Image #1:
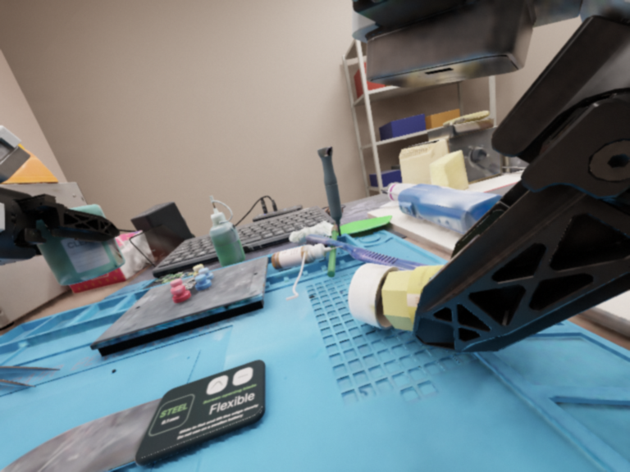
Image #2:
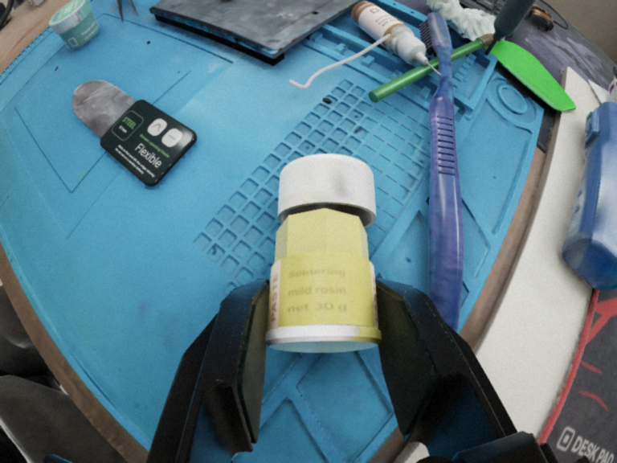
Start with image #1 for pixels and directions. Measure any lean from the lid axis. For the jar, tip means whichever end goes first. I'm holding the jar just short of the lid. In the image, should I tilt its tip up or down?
Up
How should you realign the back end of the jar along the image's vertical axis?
Tilt it down
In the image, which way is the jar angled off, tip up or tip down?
Tip down
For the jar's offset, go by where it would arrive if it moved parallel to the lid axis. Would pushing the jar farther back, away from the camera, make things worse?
No
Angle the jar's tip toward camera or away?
toward
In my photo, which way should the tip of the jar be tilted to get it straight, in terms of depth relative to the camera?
Toward the camera
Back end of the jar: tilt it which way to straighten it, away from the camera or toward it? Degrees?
Away from the camera, 7.0°
